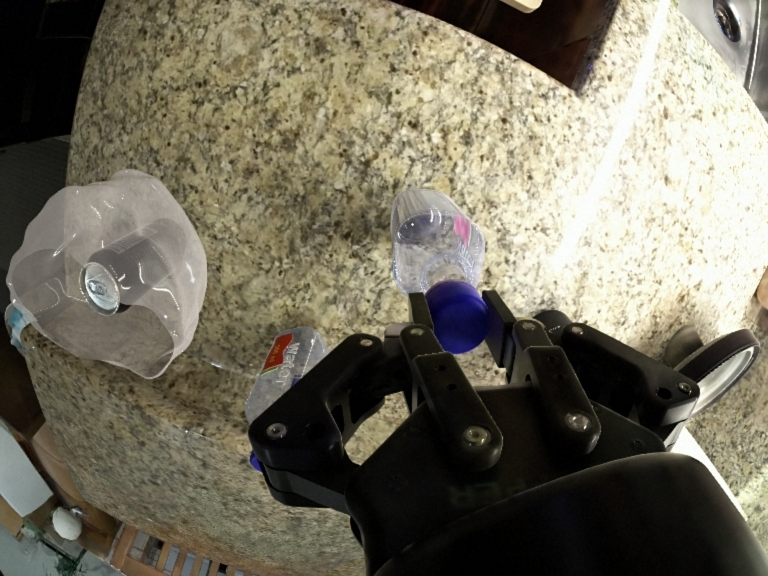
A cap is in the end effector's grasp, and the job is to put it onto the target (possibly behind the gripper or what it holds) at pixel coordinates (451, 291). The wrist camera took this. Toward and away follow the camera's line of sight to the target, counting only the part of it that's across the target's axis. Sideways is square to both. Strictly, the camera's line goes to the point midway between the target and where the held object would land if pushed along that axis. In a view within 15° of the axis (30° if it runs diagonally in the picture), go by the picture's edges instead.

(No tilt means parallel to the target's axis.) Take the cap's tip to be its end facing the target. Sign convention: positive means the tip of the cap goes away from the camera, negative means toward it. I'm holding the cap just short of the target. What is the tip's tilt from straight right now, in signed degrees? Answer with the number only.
4
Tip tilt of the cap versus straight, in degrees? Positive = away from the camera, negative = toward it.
+4°
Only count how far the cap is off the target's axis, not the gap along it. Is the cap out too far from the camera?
No
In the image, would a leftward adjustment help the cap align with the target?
No
